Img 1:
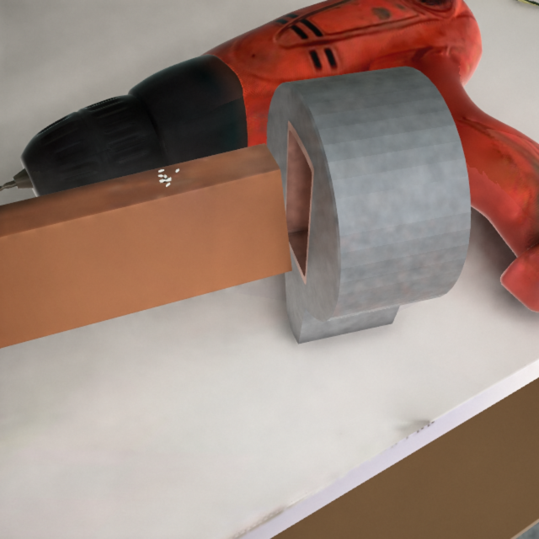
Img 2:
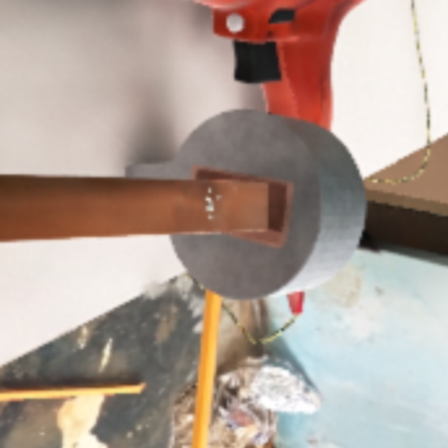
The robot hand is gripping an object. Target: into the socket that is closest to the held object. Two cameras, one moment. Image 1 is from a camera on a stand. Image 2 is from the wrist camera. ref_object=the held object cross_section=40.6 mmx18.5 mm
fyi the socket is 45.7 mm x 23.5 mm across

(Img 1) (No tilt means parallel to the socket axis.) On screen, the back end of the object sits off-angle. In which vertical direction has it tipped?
Down
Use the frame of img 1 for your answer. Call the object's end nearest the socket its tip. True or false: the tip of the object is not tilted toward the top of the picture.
False
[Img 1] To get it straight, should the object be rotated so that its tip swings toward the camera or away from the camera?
Away from the camera
